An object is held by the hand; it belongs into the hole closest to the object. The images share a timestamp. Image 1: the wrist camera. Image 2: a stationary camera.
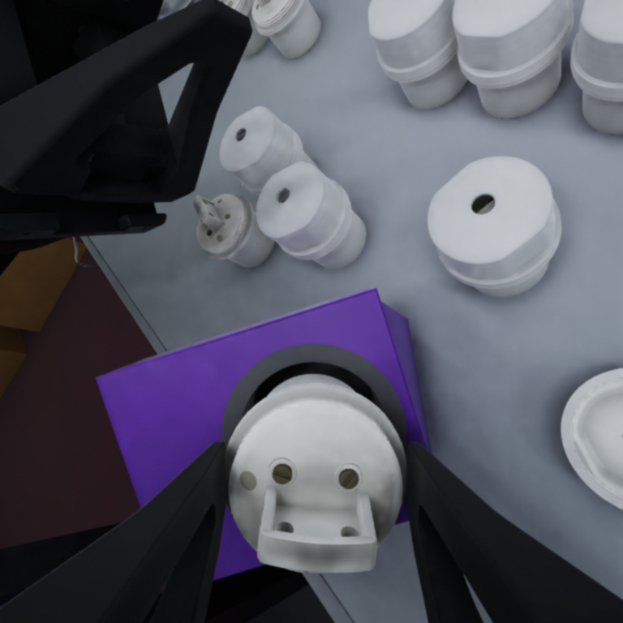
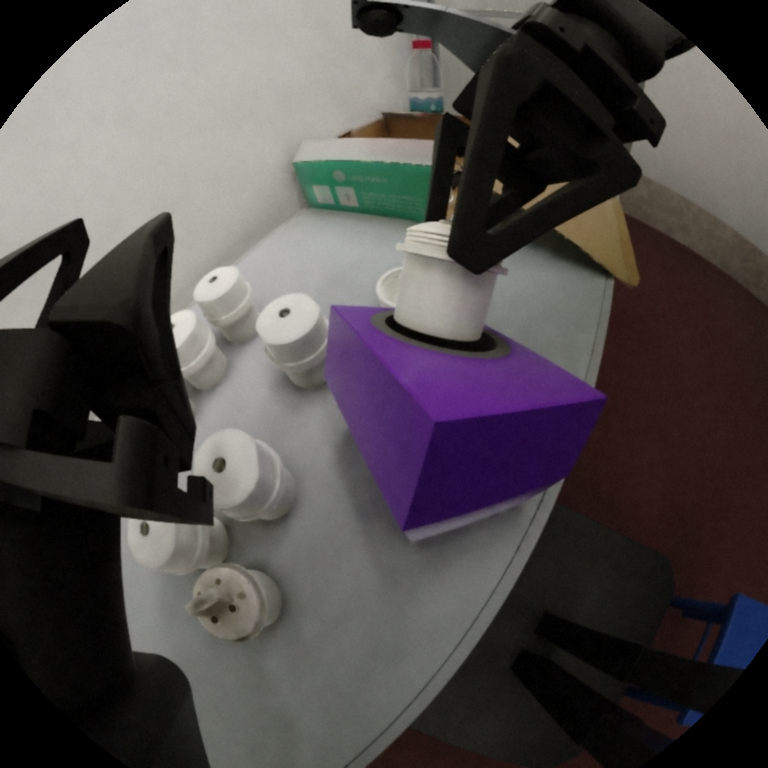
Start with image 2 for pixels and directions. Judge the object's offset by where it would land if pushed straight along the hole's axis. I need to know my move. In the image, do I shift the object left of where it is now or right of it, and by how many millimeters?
Right of it, 2.4 mm
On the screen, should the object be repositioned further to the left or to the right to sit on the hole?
It should be repositioned further to the right.
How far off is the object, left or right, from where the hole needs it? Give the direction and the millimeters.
2.4 mm left
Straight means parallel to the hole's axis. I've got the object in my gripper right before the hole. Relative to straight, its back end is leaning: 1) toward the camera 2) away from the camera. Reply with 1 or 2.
2
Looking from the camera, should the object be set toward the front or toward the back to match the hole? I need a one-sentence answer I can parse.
It should be set toward the back.
